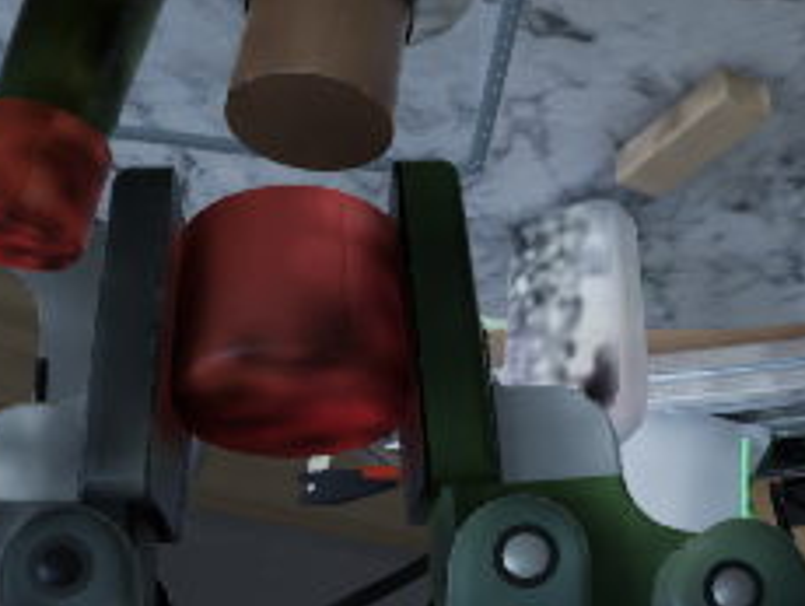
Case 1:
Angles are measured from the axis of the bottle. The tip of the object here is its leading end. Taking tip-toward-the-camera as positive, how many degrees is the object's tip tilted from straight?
-9 degrees

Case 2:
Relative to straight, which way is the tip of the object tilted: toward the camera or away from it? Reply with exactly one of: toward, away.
away

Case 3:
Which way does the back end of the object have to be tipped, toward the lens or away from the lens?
Away from the lens

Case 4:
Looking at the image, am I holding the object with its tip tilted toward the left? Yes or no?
Yes

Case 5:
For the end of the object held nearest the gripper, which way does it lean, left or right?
right
